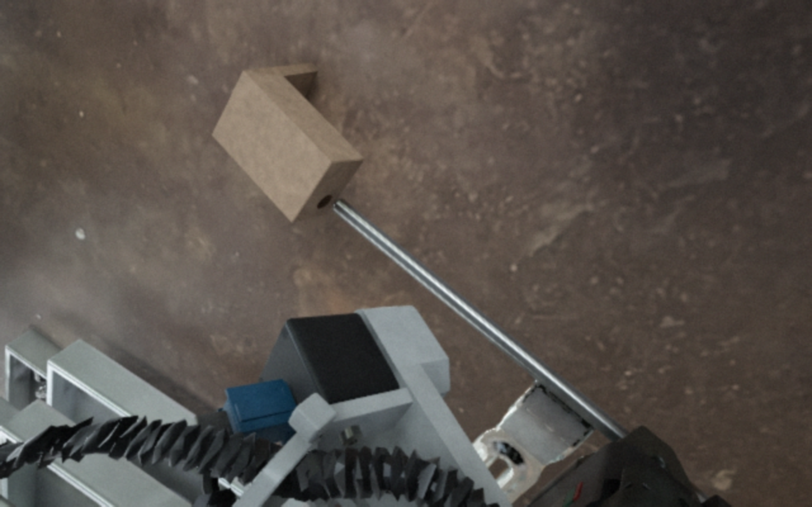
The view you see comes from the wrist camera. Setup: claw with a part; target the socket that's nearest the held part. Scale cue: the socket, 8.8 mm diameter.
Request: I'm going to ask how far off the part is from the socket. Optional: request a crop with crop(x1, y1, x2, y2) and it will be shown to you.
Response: crop(280, 150, 410, 280)
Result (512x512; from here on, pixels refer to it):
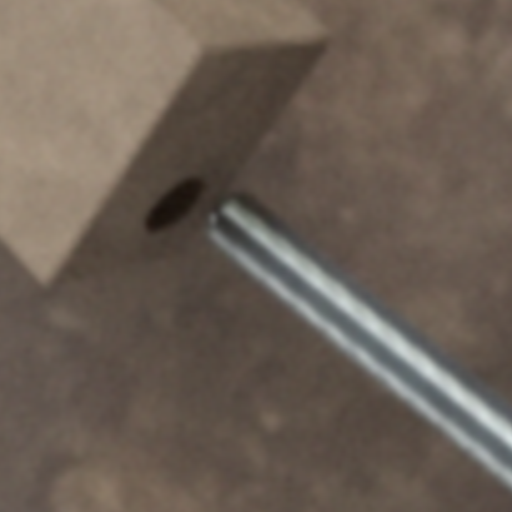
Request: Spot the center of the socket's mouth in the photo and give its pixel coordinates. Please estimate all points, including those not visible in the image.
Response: (175, 204)
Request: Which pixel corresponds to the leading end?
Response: (222, 212)
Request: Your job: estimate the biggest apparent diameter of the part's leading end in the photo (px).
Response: 63
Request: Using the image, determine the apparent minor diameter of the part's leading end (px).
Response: 26
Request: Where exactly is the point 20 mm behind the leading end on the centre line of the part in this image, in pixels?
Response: (348, 314)
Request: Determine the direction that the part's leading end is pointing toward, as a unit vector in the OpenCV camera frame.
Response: [-0.75, -0.61, 0.24]
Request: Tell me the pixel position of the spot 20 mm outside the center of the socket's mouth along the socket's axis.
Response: (290, 326)
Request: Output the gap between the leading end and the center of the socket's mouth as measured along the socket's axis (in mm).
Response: 3.1
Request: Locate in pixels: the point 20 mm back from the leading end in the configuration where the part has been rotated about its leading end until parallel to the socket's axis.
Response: (336, 331)
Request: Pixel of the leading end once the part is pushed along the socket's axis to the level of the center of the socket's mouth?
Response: (205, 194)
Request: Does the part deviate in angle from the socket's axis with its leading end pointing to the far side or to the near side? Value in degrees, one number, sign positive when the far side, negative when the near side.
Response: 3.9
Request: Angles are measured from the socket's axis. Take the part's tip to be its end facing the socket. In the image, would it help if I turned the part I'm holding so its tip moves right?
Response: Yes
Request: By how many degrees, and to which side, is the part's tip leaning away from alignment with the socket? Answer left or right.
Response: 6.7 degrees, left
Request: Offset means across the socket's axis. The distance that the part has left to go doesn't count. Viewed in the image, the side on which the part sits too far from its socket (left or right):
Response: Right
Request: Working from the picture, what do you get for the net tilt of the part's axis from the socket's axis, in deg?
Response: 7.8
